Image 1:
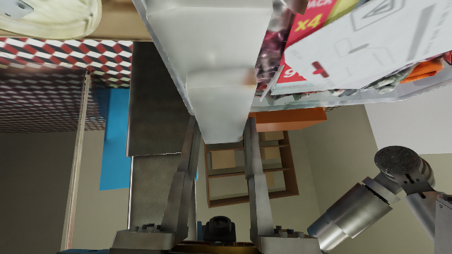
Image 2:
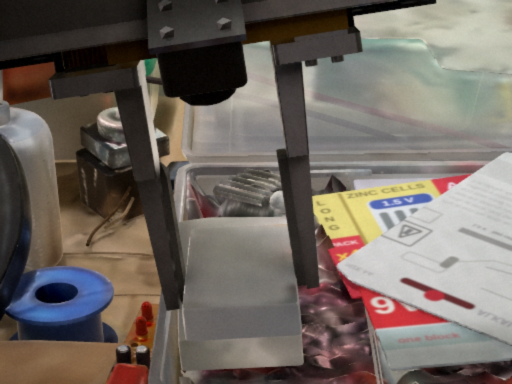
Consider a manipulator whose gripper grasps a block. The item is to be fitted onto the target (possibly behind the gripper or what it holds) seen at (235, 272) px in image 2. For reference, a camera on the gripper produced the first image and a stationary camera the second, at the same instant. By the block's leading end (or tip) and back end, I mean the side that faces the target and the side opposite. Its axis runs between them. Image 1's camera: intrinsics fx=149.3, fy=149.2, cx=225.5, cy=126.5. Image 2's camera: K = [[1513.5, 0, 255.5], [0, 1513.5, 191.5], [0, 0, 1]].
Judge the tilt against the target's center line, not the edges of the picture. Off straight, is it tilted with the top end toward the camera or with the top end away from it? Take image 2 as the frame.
Top away
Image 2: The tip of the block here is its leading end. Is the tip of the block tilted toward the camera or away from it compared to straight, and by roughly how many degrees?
Toward the camera, 12°
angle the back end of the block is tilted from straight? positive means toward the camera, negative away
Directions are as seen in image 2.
-12°
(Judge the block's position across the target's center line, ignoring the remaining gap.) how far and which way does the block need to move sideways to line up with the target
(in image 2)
2 mm left
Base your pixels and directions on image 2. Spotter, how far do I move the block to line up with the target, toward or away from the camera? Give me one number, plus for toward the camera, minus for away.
-30 mm
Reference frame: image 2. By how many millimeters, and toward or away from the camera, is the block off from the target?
30 mm toward the camera.
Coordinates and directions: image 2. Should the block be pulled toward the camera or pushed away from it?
pushed
